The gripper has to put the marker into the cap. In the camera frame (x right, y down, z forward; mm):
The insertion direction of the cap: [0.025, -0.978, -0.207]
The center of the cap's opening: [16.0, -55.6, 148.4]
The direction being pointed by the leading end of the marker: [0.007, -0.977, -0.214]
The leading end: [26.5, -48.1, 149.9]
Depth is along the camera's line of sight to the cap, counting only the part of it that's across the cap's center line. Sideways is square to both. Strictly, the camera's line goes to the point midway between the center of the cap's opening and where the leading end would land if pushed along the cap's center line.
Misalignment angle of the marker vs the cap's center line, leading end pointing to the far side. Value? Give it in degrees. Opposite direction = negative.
-1
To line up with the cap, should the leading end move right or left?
left
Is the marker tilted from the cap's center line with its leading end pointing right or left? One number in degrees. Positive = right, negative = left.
-1
